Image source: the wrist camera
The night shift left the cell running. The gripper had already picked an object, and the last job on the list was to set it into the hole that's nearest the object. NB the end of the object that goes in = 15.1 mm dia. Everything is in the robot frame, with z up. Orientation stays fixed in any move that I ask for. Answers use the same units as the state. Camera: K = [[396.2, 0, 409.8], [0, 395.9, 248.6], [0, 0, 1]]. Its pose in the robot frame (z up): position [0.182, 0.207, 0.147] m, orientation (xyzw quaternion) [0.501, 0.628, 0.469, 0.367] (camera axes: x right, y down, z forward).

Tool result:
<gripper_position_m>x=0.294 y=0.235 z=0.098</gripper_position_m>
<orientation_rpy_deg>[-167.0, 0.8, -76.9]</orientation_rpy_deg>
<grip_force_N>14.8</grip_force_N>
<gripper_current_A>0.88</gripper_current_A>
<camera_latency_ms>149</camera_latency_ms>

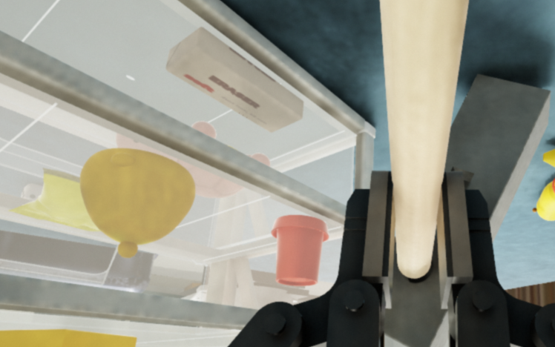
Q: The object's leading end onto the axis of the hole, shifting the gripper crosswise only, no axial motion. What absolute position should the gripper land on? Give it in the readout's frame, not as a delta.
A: x=0.294 y=0.235 z=0.098
